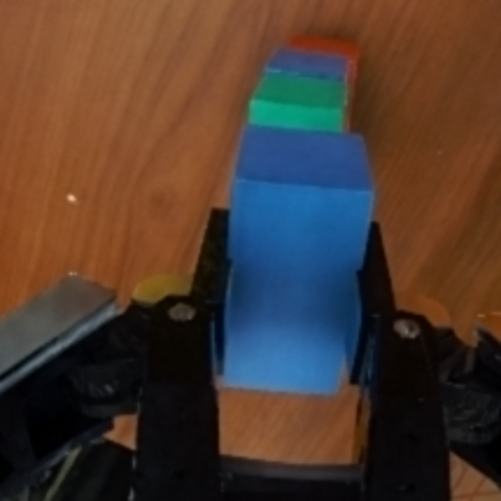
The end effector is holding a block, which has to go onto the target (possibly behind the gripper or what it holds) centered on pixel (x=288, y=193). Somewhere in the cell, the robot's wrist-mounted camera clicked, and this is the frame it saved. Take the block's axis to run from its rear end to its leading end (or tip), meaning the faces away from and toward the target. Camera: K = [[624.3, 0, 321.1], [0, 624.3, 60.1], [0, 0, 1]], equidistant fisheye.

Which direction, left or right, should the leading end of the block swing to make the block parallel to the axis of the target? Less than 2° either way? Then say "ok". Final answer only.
Right

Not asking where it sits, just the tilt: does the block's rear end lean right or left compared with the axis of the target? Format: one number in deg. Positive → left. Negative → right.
-7

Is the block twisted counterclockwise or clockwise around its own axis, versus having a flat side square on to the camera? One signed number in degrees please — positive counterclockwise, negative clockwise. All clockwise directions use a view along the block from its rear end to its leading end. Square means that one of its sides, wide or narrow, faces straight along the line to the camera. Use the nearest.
-4

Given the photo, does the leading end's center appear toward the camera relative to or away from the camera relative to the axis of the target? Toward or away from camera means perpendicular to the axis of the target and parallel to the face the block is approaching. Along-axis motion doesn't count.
Toward

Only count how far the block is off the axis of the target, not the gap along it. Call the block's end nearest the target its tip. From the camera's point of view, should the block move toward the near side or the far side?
Toward the far side.

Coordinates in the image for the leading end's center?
(291, 232)

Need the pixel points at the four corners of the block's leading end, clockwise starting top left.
(243, 121), (362, 133), (332, 321), (231, 313)

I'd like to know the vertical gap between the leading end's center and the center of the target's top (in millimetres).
32 mm

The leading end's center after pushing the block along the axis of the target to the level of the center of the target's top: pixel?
(306, 177)

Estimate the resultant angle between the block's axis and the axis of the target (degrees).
7°
